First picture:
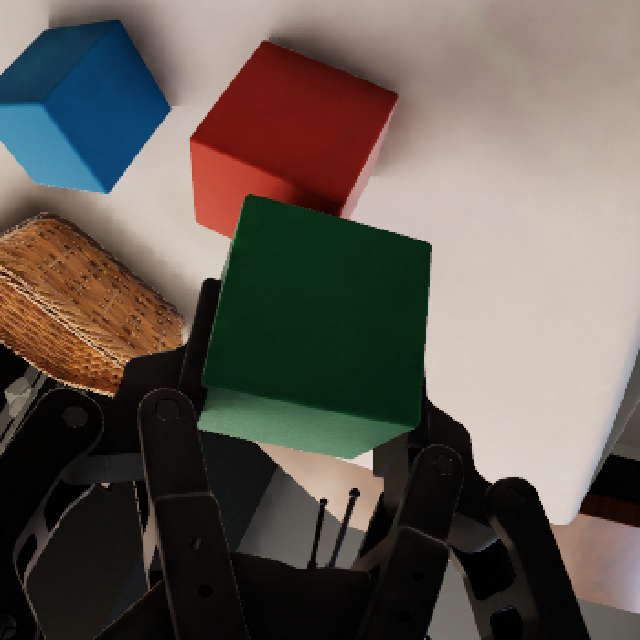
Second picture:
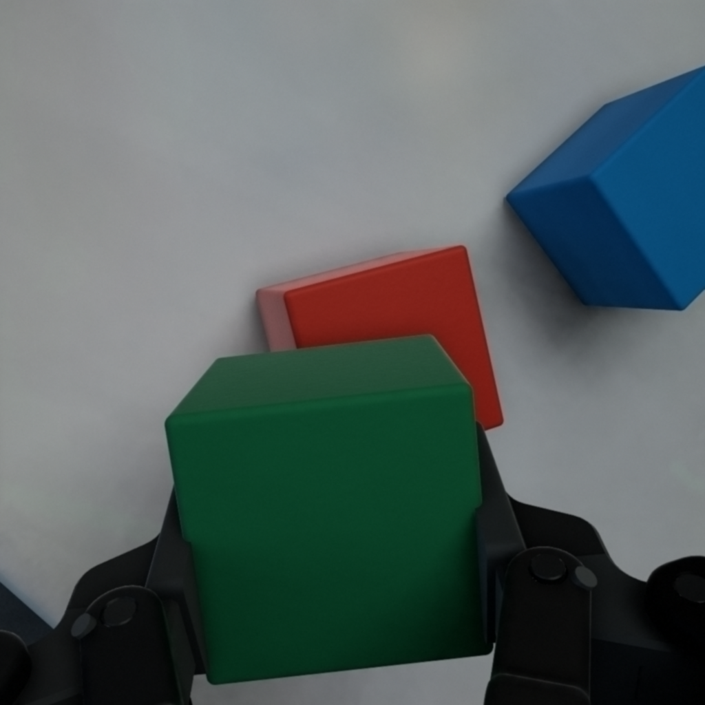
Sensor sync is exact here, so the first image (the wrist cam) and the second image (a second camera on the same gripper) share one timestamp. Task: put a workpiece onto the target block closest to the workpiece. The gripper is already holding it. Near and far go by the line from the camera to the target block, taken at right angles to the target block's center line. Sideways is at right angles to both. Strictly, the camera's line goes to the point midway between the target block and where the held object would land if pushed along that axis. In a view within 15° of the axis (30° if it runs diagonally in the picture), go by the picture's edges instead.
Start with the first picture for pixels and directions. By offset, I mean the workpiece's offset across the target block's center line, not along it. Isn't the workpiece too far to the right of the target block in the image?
Yes
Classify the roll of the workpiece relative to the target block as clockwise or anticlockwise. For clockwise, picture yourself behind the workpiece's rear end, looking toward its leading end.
Clockwise
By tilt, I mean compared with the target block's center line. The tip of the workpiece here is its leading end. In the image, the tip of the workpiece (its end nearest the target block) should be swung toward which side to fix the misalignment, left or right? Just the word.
right
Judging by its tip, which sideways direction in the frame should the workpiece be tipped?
Right
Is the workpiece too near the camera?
Yes
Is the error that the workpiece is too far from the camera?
No
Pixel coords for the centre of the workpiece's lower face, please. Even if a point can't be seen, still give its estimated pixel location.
(317, 259)
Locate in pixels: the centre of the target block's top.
(258, 215)
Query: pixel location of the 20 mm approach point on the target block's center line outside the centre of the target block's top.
(229, 265)
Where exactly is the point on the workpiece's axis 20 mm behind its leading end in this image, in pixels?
(307, 322)
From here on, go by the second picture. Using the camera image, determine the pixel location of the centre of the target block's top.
(401, 362)
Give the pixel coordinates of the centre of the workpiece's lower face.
(336, 447)
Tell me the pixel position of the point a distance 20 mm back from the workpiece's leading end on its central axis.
(335, 478)
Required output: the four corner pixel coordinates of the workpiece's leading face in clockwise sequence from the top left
(214, 357), (434, 332), (452, 532), (243, 555)
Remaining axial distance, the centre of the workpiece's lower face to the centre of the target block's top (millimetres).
11.9 mm
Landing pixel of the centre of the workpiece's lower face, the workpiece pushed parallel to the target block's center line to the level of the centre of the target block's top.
(324, 436)
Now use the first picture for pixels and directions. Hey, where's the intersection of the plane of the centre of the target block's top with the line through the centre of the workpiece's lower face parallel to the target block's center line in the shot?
(333, 227)
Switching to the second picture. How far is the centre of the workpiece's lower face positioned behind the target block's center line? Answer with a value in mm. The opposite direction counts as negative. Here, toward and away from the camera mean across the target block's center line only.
-8.7
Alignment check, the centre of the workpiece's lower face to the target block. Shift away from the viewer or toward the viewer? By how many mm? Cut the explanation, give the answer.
8.7 mm away
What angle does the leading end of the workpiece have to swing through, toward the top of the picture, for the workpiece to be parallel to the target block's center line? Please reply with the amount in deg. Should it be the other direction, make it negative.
-12.0
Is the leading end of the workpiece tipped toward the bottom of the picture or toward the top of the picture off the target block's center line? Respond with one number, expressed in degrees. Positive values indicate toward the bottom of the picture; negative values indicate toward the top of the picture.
-12.0
